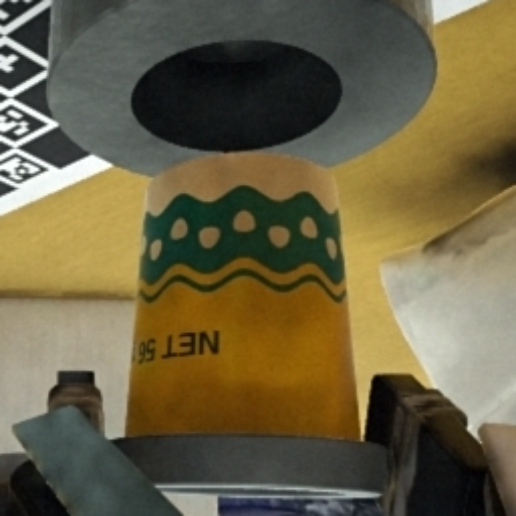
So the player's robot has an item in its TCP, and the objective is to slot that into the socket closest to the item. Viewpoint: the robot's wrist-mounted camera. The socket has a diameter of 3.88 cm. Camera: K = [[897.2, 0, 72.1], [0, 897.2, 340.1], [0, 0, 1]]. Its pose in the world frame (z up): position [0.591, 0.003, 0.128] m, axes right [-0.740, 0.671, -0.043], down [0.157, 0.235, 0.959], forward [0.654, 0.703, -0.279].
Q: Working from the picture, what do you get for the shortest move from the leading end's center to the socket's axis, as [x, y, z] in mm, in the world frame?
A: [-2.5, -5.5, 0.0]

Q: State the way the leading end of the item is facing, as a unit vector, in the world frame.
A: [-0.05, -0.07, -1.00]

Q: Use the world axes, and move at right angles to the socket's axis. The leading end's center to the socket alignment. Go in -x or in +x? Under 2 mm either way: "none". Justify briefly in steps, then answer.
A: Move right ≈ -0.8 mm, along [-0.85, 0.53, 0.00]
Move away from the camera ≈ -6.0 mm, along [0.53, 0.85, 0.00]
x: -0.8 × -0.85 + -6.0 × 0.53 = -2.5 mm
=> -x

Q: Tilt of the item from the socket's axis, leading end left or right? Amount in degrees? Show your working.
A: Leading end at (239, 189)
50 mm back along its center line: (240, 455)
If it were straight, that would be at (241, 452)
The difference has a component of 1.7 px left
At about 5.8 px/mm, that's 1.7 / 5.8 = 0.3 mm
Its rear end leans asin(0.3 / 50) = 0° that way
=> 0 degrees

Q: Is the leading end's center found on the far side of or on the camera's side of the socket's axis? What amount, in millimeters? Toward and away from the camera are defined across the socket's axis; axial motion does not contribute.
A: far side, 6.0 mm

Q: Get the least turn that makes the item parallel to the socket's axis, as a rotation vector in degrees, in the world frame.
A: [4, -3, 0]

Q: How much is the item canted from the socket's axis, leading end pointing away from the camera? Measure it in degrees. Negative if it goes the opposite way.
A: -5

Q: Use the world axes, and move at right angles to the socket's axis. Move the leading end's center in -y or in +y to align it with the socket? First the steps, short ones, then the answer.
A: Move right ≈ -0.8 mm, along [-0.85, 0.53, 0.00]
Move away from the camera ≈ -6.0 mm, along [0.53, 0.85, 0.00]
y: -0.8 × 0.53 + -6.0 × 0.85 = -5.5 mm
=> -y
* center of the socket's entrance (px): (234, 102)
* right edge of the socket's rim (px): (341, 96)
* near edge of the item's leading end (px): (239, 150)
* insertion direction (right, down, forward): [0.04, -0.96, 0.28]

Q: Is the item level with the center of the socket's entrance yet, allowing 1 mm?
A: no
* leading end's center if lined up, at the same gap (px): (235, 174)
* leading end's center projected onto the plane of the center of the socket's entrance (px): (238, 118)
